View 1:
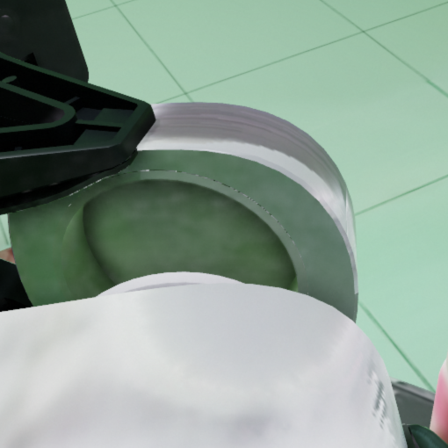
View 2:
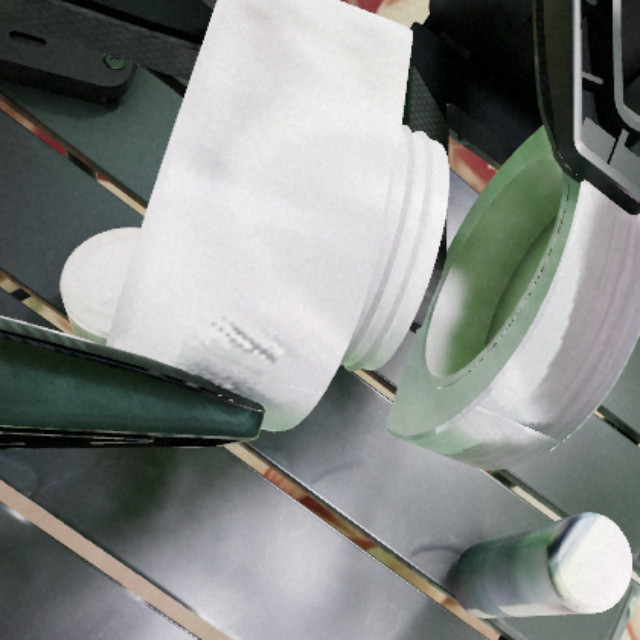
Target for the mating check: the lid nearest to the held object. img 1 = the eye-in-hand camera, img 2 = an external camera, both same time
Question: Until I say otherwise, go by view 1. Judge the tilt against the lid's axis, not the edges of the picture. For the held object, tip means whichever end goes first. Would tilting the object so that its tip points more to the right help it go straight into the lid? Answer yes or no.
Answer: yes
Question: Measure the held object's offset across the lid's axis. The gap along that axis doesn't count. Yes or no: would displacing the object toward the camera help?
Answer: Yes
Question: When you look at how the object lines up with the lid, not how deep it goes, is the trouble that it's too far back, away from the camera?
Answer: Yes
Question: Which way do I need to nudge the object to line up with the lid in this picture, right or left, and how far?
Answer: Left, 4.5 mm
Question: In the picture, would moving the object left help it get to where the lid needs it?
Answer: Yes
